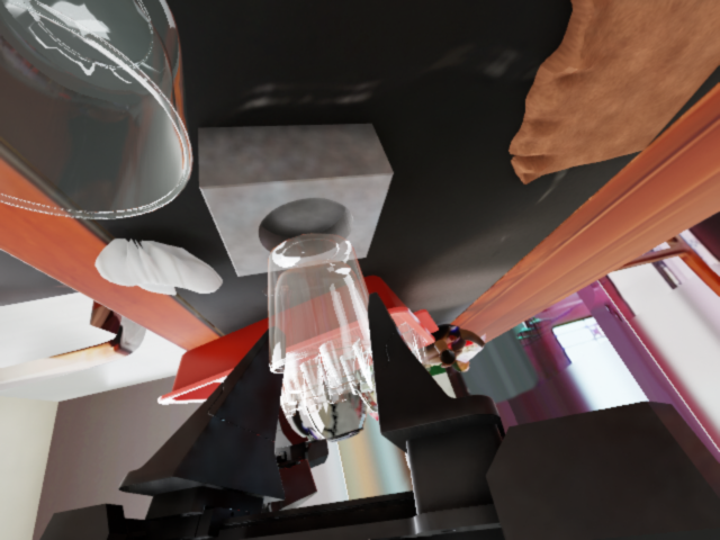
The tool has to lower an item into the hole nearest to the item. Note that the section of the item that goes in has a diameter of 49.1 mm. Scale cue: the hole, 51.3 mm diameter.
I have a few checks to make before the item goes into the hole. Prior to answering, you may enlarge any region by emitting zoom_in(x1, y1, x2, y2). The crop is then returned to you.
zoom_in(170, 100, 470, 400)
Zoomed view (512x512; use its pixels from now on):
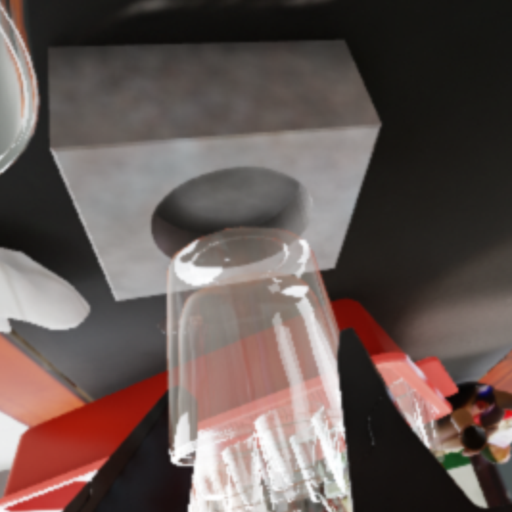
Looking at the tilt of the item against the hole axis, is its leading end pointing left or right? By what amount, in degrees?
2° right
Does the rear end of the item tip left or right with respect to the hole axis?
left
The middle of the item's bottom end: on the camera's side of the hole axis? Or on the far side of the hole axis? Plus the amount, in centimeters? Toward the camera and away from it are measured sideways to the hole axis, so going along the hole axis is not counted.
0.9 cm to the far side
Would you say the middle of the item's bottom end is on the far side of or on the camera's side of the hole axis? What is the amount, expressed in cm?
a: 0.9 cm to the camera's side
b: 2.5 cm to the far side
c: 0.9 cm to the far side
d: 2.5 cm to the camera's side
c
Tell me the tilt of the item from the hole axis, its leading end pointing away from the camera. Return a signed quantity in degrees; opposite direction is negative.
-5
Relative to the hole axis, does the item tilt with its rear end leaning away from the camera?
yes
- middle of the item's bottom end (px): (239, 259)
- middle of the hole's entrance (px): (234, 224)
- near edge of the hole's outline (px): (222, 168)
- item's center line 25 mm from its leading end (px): (252, 331)
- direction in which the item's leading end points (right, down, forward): [-0.23, -0.90, 0.37]
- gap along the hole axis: 0.8 cm
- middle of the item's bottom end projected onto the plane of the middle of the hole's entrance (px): (235, 239)
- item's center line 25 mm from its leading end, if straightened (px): (254, 328)
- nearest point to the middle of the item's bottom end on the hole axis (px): (239, 244)
